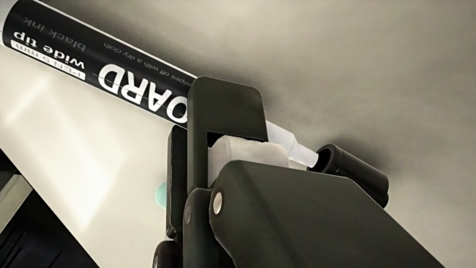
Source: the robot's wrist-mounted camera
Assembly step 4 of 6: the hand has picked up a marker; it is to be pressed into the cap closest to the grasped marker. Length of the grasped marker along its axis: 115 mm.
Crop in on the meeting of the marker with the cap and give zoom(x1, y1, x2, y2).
zoom(250, 100, 350, 200)
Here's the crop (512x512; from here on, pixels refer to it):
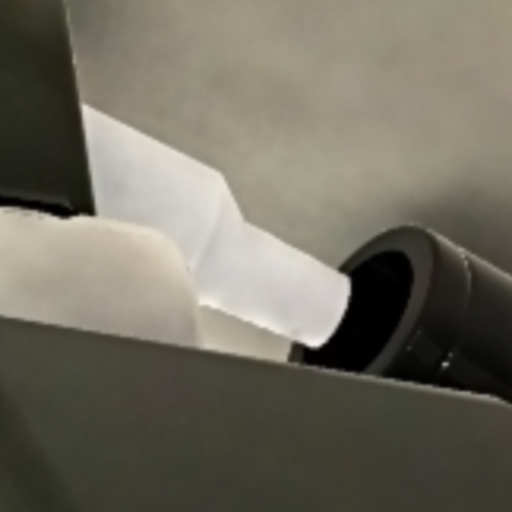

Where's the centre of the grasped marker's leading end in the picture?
(342, 317)

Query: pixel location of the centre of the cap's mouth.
(356, 321)

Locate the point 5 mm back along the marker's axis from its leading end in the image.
(276, 287)

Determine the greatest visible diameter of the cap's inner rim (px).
164 px

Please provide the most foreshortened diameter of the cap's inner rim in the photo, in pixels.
74 px

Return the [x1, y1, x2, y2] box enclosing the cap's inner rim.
[301, 249, 413, 393]

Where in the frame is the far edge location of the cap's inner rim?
(326, 301)

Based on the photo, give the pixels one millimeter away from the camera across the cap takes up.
6.8

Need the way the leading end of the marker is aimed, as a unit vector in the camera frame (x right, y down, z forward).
[0.90, 0.42, 0.15]

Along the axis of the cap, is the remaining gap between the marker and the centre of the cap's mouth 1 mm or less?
Yes

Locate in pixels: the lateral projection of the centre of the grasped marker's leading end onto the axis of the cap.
(345, 314)

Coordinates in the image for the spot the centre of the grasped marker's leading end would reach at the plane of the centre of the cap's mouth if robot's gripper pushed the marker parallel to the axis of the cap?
(353, 325)

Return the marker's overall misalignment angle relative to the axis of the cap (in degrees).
9.4°
